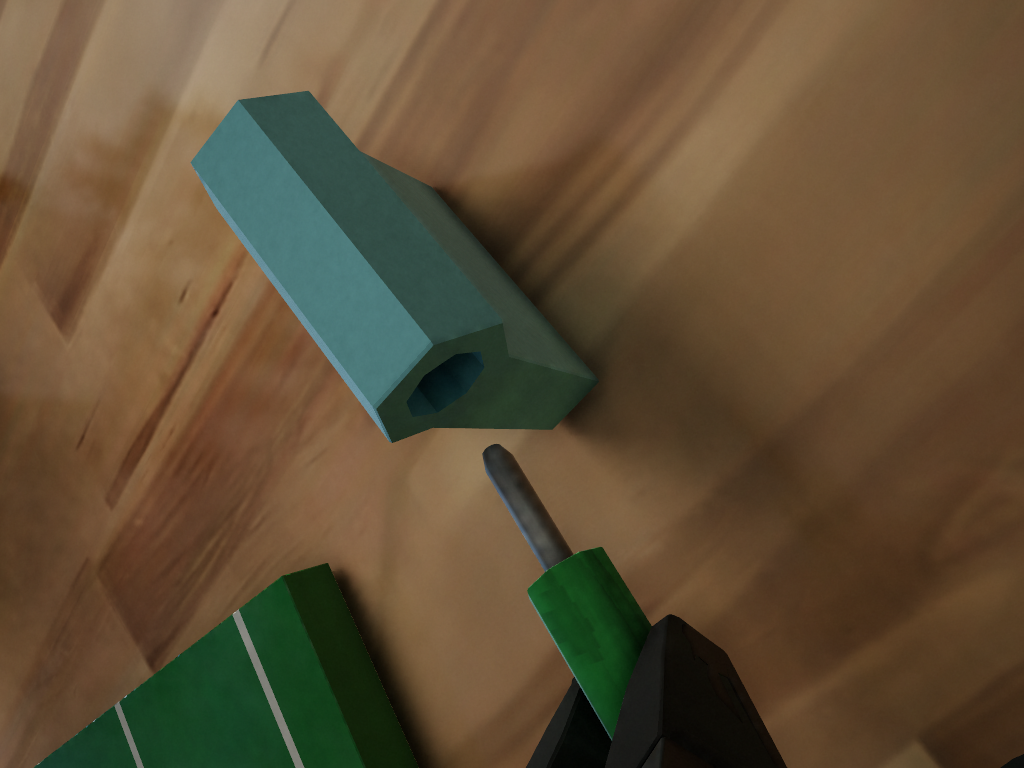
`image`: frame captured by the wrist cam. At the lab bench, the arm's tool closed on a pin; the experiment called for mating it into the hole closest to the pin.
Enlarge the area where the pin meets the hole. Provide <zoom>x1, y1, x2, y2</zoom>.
<zoom>310, 250, 790, 730</zoom>
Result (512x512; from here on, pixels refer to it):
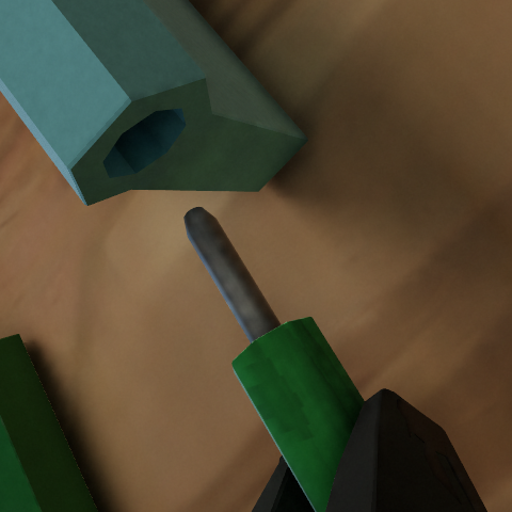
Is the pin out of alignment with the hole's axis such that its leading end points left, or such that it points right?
right
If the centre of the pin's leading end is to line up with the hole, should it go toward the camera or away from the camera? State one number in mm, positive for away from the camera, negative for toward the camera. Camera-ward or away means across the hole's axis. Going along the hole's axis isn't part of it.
-10
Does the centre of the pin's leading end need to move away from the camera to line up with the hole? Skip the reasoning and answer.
no
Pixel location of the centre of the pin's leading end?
(192,211)
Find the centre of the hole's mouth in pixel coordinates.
(145,143)
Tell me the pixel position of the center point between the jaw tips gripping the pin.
(370,432)
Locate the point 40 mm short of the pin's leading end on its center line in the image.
(333,446)
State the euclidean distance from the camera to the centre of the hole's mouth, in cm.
17.3 cm
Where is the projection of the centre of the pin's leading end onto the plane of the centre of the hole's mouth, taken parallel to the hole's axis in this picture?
(158,168)
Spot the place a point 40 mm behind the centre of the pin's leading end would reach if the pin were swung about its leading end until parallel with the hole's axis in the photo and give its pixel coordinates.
(361,427)
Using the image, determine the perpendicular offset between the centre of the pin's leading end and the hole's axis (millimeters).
10 mm
